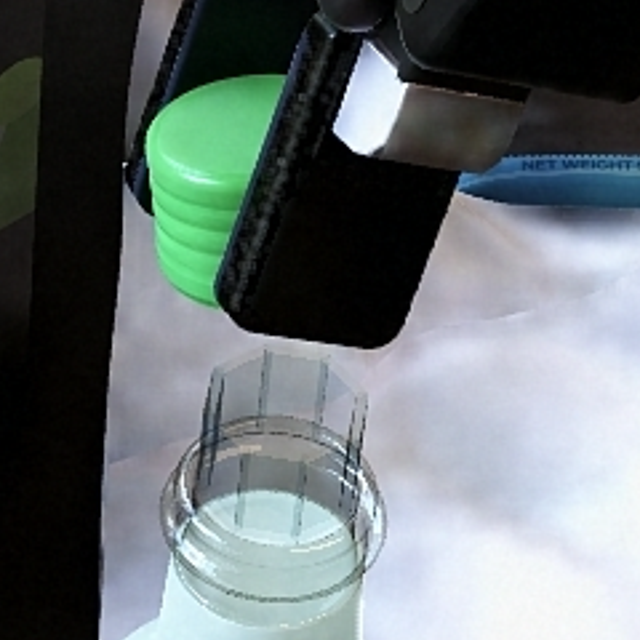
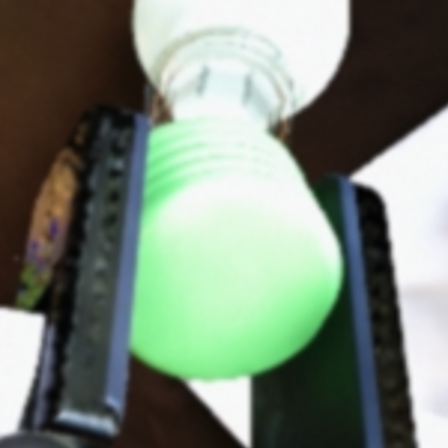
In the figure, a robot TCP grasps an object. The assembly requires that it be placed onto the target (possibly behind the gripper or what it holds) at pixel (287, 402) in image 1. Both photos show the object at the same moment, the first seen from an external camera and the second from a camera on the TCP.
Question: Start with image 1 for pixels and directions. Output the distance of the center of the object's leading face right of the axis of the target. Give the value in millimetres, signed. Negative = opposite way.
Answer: -4
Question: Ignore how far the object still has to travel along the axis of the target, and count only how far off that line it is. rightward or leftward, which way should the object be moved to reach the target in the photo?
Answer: rightward
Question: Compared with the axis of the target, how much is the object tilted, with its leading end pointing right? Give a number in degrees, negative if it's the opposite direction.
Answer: 10
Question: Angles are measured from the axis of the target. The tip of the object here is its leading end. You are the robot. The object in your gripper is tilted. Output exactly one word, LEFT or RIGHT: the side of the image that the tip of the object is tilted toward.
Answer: RIGHT
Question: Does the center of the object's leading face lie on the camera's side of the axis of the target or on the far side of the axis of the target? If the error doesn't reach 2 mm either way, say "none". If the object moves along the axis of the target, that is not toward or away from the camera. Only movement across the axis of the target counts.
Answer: Camera's side
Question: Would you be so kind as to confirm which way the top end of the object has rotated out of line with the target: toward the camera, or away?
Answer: Away
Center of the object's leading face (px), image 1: (269, 256)
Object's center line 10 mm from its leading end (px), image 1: (261, 182)
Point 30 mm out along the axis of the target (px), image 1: (307, 219)
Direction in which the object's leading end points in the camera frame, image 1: [0.05, 0.81, 0.59]
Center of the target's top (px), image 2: (212, 152)
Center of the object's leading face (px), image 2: (199, 207)
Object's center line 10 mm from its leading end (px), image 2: (213, 252)
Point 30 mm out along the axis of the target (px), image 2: (190, 258)
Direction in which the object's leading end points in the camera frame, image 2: [-0.09, -0.45, 0.89]
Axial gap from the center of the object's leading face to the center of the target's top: 27 mm
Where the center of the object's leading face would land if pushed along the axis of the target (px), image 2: (217, 121)
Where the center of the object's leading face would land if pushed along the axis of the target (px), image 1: (252, 419)
